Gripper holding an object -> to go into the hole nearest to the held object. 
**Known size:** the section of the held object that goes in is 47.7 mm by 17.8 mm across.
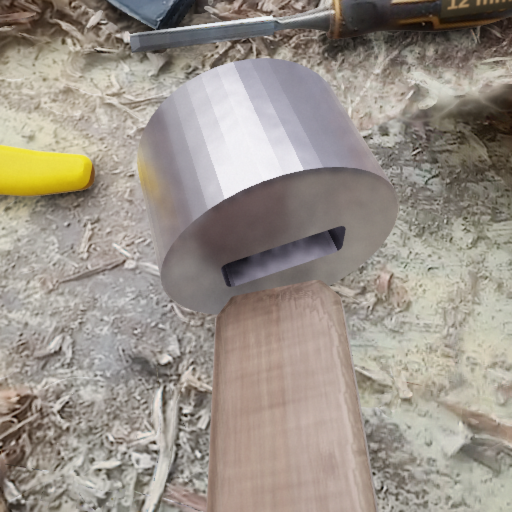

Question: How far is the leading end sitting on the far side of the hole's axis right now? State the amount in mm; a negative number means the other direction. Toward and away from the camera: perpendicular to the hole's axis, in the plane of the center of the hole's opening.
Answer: 6
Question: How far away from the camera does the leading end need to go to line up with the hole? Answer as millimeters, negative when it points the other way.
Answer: -6
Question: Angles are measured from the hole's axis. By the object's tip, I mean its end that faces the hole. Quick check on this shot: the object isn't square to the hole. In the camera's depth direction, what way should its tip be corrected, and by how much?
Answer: Toward the camera, 10°
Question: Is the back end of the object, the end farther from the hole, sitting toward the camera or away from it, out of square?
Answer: Toward the camera
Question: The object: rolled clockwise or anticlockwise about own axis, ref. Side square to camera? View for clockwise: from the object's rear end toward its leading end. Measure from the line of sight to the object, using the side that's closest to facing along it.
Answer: Anticlockwise
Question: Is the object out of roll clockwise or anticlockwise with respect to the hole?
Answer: Anticlockwise
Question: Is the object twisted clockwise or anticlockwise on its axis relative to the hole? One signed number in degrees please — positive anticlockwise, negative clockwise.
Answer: 11
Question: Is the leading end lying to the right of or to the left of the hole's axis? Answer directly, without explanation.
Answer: Left
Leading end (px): x=278, y=297
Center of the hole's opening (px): x=284, y=257
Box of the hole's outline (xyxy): [218, 224, 346, 288]
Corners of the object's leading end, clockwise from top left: x=224, y=297, x=324, y=277, x=331, y=297, x=238, y=315
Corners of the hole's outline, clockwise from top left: x=218, y=266, x=346, y=224, x=342, y=250, x=227, y=288
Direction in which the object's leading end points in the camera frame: [-0.02, -0.79, 0.61]
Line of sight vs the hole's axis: 62 degrees
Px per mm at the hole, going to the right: 2.6
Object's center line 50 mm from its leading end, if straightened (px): x=327, y=431
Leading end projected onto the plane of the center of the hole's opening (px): x=268, y=271
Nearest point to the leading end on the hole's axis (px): x=294, y=283
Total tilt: 17 degrees
